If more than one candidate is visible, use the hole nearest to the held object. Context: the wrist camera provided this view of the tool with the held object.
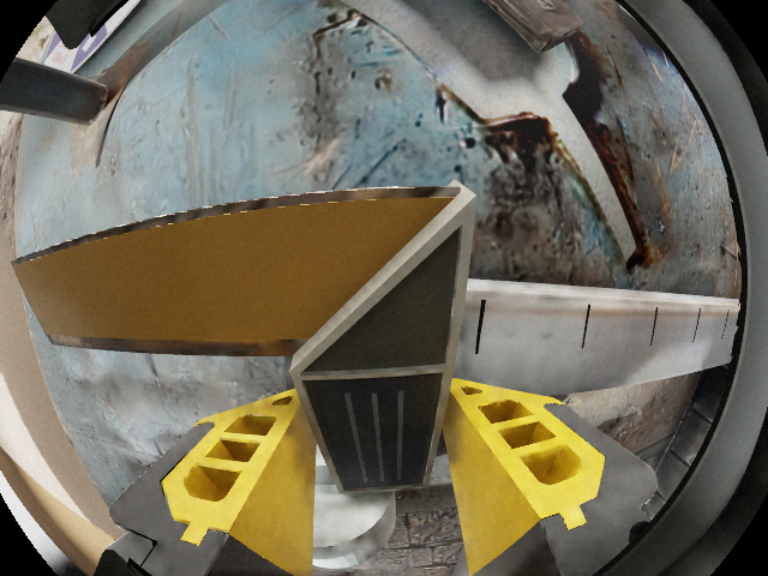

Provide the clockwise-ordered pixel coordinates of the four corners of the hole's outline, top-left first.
(280, 462), (362, 466), (361, 495), (273, 489)
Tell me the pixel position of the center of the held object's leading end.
(382, 478)
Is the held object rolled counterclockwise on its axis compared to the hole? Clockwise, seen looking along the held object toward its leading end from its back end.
yes
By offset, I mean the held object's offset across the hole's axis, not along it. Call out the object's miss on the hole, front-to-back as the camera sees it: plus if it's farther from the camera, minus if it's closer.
-10 mm
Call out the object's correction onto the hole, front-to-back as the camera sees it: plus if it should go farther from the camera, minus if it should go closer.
+10 mm
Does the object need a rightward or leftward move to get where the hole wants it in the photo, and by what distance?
Leftward, 30 mm
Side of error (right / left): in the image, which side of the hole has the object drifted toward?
Right
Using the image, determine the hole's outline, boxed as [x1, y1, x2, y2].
[273, 462, 362, 495]
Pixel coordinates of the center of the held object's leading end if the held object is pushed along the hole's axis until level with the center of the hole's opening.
(383, 481)
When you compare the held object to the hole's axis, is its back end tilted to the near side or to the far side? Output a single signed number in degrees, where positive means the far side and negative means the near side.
-8
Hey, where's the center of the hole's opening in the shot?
(318, 479)
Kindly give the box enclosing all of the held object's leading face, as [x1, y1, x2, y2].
[339, 461, 427, 492]
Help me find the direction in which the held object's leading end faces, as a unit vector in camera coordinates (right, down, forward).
[0.03, 0.85, 0.53]
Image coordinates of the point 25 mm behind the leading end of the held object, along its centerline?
(380, 455)
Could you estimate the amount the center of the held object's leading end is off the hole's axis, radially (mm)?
31 mm
